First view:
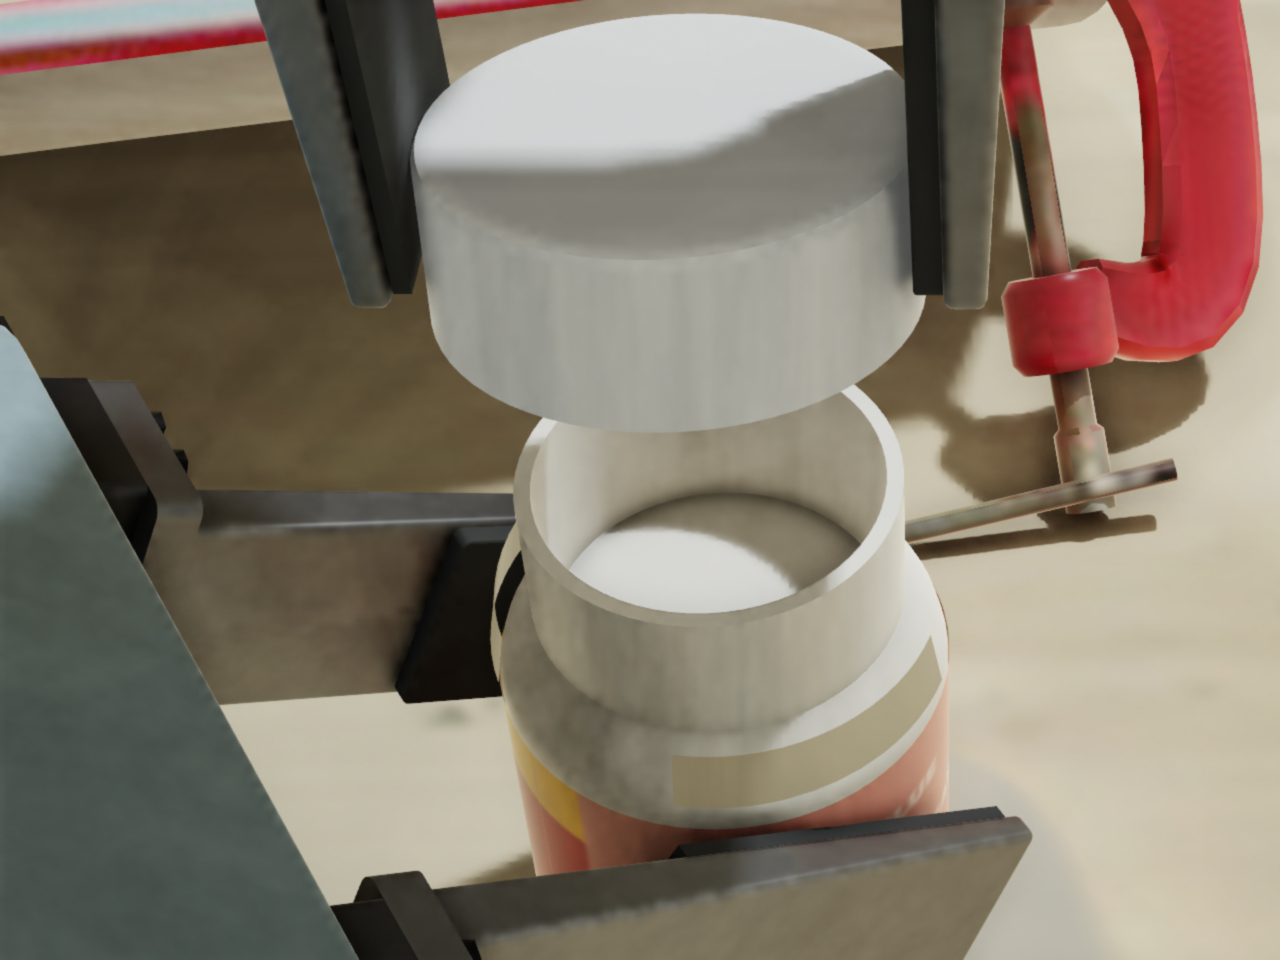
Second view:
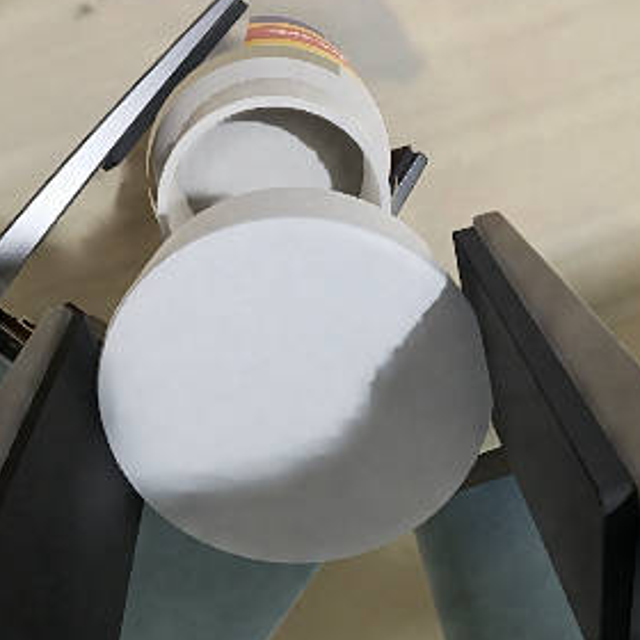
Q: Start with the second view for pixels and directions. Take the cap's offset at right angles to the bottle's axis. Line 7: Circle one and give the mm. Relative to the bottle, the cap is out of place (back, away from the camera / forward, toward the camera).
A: Back, away from the camera, 9 mm
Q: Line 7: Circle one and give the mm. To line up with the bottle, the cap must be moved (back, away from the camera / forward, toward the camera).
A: Forward, toward the camera, 9 mm
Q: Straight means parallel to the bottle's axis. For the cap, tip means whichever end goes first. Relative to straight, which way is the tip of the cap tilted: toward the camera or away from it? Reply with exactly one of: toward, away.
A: away
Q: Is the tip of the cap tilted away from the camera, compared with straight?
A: Yes
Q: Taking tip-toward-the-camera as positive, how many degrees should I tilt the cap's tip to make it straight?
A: 10 degrees
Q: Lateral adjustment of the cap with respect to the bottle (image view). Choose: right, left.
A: Left
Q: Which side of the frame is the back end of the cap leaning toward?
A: Left
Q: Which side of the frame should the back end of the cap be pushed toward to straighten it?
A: Right
